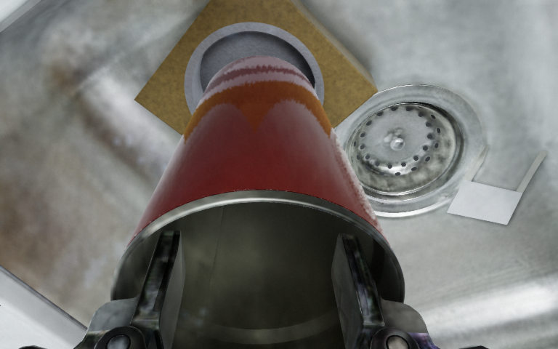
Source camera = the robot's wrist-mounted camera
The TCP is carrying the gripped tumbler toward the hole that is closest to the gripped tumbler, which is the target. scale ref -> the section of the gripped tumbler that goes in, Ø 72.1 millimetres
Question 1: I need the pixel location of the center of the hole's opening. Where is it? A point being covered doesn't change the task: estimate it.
(254, 95)
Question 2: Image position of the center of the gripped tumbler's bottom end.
(260, 112)
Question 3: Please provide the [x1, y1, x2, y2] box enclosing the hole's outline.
[192, 31, 316, 148]
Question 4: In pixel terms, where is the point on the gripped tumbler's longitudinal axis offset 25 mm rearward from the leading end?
(260, 131)
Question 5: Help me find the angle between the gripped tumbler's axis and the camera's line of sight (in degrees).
25
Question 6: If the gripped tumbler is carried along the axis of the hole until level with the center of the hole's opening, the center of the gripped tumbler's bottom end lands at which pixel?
(261, 108)
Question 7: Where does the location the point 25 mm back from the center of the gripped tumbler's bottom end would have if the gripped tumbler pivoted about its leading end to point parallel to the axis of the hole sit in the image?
(256, 132)
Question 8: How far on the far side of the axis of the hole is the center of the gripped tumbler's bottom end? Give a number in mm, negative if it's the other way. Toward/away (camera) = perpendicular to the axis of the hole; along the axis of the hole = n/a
8
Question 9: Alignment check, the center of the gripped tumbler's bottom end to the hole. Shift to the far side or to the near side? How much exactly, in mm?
8 mm to the near side
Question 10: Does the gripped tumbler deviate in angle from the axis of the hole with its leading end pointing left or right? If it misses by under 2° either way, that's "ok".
left
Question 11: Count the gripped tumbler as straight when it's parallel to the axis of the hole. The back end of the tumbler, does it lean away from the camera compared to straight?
No
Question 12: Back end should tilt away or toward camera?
away
